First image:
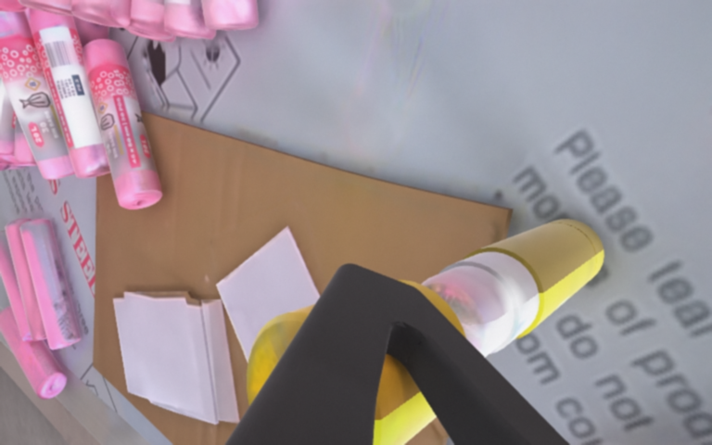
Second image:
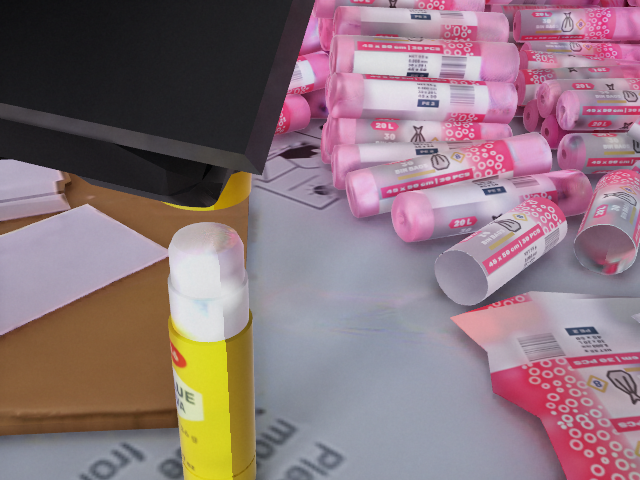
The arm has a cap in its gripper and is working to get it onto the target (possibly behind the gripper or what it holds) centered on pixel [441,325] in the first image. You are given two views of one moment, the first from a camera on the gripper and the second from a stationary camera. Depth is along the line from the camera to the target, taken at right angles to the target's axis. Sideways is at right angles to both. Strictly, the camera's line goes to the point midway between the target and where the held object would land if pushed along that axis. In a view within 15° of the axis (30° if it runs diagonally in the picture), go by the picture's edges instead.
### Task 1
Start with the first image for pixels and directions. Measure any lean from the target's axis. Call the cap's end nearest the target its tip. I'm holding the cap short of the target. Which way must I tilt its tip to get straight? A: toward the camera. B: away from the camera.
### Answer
A

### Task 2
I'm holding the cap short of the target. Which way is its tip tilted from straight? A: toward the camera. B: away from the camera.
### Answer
B
